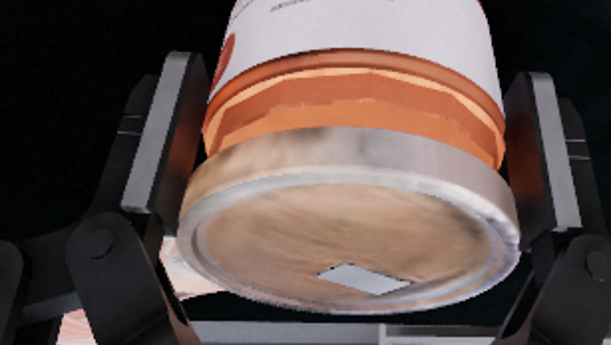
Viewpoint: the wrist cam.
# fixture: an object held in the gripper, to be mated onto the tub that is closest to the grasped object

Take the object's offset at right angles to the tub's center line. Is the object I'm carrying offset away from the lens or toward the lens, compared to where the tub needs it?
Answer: It's offset away from the lens.
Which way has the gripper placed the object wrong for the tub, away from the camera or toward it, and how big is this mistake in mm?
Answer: Away from the camera, 4.4 mm.
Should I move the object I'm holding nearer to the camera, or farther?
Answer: I should move it nearer.
